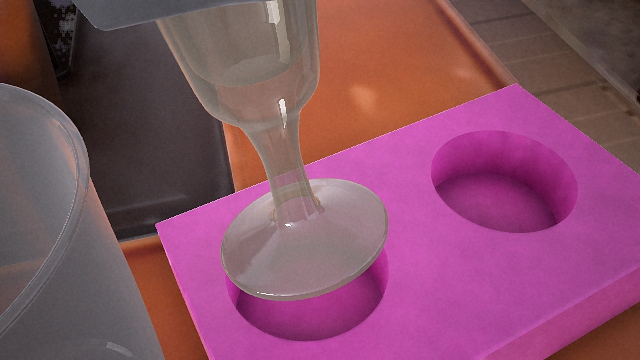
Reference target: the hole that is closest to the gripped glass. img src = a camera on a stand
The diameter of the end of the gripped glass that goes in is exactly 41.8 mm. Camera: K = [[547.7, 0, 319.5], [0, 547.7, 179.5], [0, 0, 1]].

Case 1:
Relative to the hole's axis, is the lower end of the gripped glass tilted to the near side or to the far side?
near side

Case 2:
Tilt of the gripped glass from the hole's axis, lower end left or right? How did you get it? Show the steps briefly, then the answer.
Lower end at (304, 236)
50 mm back along its center line: (243, 45)
If it were straight, that would be at (292, 63)
The difference has a component of 49.2 px left
At about 5.37 px/mm, that's 49.2 / 5.37 = 9.2 mm
Its back end leans asin(9.2 / 50) = 11° that way, so its lower end points right
Final answer: right

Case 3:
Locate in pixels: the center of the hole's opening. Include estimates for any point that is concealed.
(307, 266)

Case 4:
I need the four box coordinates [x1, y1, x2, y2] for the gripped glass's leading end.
[222, 184, 389, 301]

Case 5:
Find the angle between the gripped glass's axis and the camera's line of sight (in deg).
51°

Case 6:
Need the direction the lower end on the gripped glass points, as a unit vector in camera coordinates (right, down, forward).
[0.22, 0.80, 0.56]

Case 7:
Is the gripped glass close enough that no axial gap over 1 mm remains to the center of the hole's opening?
no

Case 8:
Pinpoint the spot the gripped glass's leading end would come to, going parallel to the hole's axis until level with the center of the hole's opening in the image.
(306, 267)
